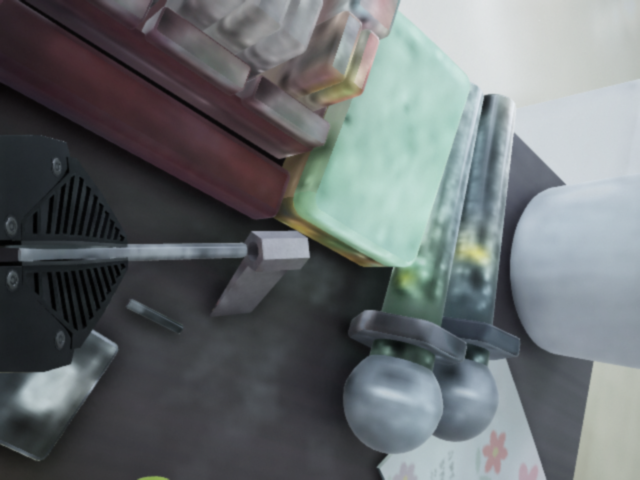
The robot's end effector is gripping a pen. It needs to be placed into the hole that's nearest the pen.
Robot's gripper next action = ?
Move the pen 3.1 mm closer to the camera. Then push it straight in.
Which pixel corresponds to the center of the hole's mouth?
(253, 251)
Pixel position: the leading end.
(244, 250)
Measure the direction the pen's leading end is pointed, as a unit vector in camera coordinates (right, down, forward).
[0.77, -0.01, 0.64]
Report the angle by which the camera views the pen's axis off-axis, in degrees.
58°
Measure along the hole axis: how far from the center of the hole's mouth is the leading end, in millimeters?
2.6 mm
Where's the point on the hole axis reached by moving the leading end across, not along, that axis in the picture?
(248, 251)
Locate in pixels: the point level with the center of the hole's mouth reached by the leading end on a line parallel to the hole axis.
(249, 249)
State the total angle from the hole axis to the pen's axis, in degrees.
1°
